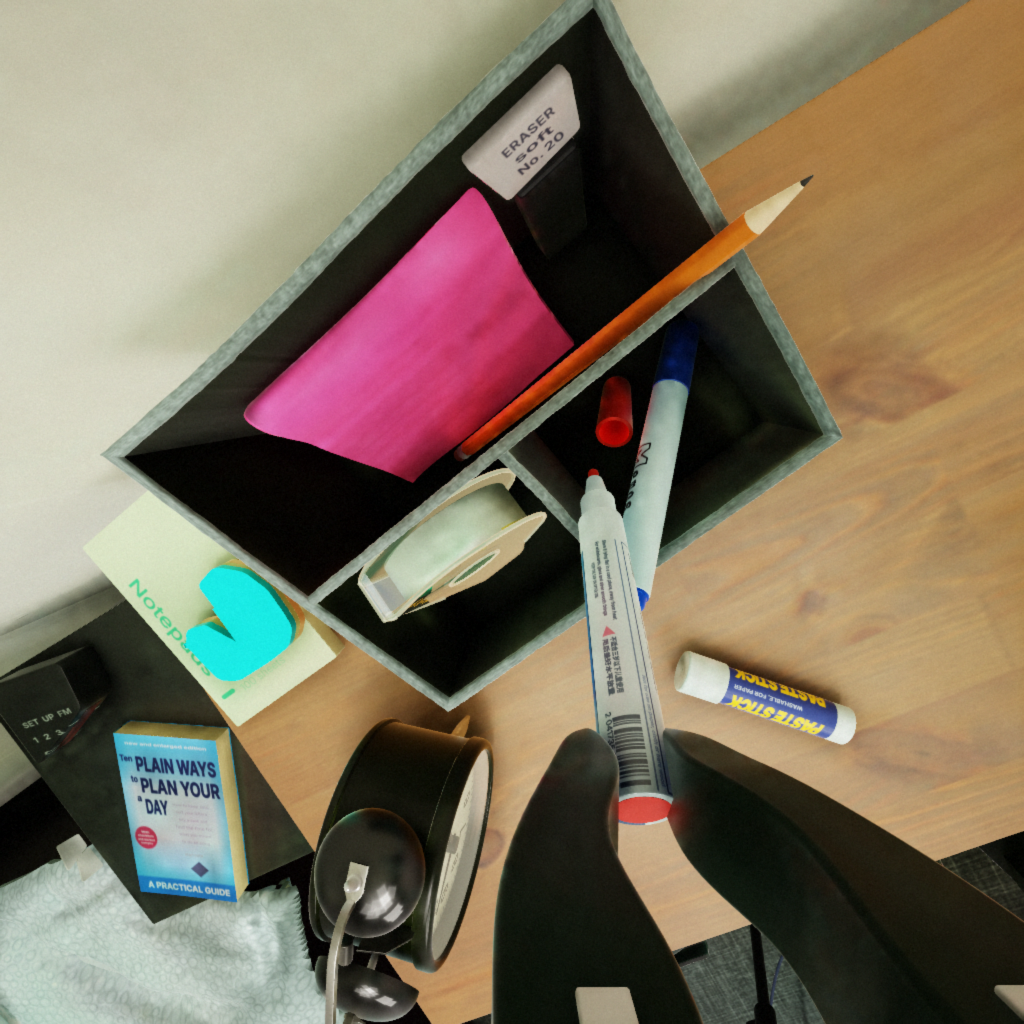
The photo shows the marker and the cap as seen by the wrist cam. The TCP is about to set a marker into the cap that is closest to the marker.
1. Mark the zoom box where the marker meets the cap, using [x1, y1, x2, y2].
[520, 390, 670, 540]
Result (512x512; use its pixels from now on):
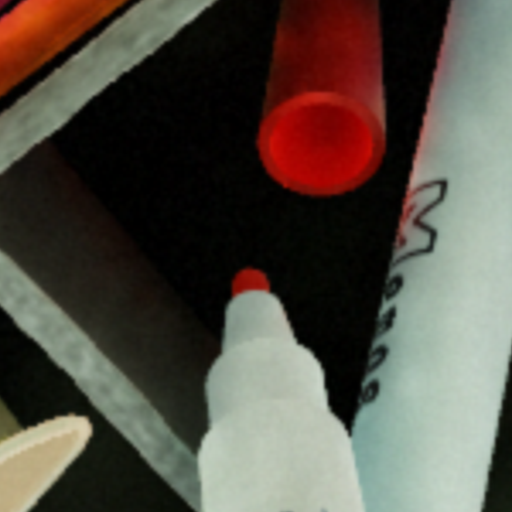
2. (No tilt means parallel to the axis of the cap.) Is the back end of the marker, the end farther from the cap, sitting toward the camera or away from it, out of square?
Toward the camera
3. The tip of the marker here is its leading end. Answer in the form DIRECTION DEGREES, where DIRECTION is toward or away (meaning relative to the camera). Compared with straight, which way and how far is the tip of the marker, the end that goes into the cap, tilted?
away 2
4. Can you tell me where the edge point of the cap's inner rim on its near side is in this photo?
(325,103)
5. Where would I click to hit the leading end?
(249,279)
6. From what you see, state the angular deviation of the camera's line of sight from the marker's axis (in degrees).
37°
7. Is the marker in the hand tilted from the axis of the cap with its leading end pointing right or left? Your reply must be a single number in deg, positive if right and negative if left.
-8
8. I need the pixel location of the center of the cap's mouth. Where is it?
(321,145)
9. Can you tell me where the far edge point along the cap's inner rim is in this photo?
(317,186)
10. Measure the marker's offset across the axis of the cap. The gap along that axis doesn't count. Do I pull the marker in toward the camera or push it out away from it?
Push it out away from the camera, 2.2 mm.
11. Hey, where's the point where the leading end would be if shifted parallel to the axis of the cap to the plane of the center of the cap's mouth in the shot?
(264,126)
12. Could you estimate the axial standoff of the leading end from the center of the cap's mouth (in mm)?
29.4 mm
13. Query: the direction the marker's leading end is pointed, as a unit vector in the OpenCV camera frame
[0.02, -0.65, 0.76]
